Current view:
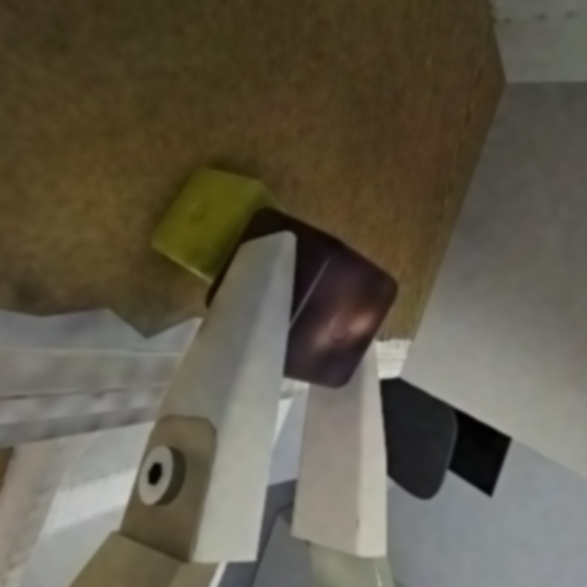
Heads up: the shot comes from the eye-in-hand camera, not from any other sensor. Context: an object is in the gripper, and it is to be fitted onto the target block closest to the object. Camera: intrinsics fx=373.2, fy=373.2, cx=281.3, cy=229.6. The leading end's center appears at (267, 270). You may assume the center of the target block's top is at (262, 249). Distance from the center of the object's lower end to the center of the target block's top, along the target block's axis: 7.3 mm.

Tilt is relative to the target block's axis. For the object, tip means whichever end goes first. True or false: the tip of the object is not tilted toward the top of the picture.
False
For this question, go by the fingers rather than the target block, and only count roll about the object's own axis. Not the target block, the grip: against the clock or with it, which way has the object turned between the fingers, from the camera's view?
against
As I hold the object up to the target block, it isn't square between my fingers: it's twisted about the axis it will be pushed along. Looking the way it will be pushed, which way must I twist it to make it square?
Clockwise
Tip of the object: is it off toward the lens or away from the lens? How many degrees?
Away from the lens, 9°
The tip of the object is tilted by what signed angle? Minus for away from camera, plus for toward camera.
-9°
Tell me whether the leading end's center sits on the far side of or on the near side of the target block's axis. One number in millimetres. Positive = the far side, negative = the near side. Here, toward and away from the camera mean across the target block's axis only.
-2
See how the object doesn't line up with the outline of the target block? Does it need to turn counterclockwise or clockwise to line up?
clockwise
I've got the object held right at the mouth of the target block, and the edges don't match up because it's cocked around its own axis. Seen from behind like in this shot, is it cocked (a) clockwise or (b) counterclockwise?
b
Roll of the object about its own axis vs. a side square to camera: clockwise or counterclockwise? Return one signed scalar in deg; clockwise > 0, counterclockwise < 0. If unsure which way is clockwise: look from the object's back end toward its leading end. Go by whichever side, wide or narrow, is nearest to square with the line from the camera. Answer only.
-7
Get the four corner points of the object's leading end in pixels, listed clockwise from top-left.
(257, 200), (325, 244), (276, 329), (197, 302)
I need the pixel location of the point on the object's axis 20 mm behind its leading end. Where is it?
(304, 298)
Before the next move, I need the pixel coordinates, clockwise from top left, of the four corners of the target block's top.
(260, 180), (307, 231), (263, 309), (204, 271)
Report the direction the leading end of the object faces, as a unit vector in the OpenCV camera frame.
[-0.56, -0.30, 0.77]
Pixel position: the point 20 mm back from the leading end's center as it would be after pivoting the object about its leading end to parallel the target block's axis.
(315, 292)
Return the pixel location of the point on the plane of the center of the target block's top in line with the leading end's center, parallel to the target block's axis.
(252, 264)
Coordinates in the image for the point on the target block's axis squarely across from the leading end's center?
(277, 255)
